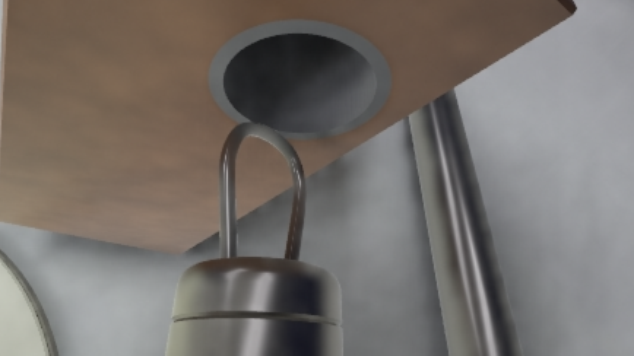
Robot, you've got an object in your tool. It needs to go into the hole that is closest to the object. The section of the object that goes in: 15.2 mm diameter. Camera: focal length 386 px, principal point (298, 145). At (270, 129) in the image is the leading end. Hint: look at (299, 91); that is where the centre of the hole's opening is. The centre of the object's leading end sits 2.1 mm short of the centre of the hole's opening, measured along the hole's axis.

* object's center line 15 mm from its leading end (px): (261, 257)
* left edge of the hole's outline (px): (223, 86)
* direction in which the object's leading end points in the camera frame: [0.02, -0.86, 0.50]
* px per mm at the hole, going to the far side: 5.8
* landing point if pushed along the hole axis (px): (271, 114)
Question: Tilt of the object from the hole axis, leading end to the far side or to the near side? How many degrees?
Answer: near side, 1°
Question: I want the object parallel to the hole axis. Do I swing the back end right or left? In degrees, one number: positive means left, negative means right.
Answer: +1
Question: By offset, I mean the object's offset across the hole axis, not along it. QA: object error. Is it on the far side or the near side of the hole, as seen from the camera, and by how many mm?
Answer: Far side, 5 mm
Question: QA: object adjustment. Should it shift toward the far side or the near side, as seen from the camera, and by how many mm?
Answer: Near side, 5 mm
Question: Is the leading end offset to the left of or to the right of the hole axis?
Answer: left
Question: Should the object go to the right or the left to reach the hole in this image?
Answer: The right
